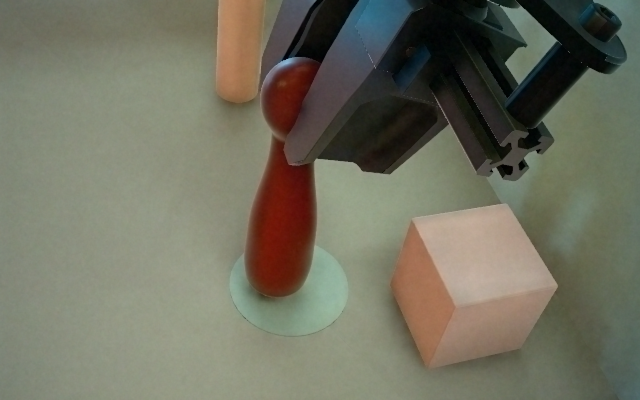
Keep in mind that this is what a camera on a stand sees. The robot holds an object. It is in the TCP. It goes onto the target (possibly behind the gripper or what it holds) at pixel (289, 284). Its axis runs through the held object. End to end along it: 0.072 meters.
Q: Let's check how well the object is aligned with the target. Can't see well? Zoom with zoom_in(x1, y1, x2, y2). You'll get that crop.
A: zoom_in(140, 80, 460, 400)
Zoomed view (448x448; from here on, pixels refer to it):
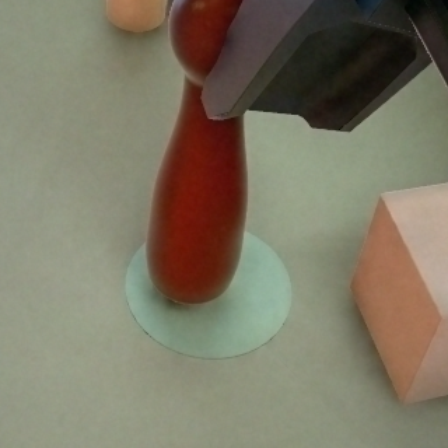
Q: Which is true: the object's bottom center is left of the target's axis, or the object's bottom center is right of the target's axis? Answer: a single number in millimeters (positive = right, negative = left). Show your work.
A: Bottom at x=190, y=272, target at x=209, y=285
Gap along the axis ≈ 3.1 mm
Pushed straight on, it lands at x=188, y=281
Its miss has a component of 20.8 px left
Scale that way ≈ 4.92 px/mm
Offset = 20.8 / 4.92 = 4.2 mm
Answer: -4.2
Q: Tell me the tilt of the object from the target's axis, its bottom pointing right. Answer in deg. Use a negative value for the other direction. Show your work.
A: Bottom at x=190, y=272
50 mm back along its center line: x=215, y=85
If it were straight, that would be at x=215, y=91
The difference has a component of 1.6 px left
At about 6.0 px/mm, that's 1.6 / 6.0 = 0.3 mm
Its back end leans asin(0.3 / 50) = 0° that way
Answer: 0
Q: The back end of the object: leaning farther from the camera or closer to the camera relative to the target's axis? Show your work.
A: If it were straight, the object would be seen about 37° from end-on
It's seen about 39° from end-on
Its back end leans 39 - 37 = 2° farther from the camera, so its bottom points closer to the camera
Answer: farther
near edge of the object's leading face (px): x=184, y=306
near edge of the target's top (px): x=199, y=356
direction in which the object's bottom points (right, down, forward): [-0.13, 0.70, 0.71]
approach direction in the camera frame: [-0.13, 0.67, 0.73]
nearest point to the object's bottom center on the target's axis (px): x=210, y=276
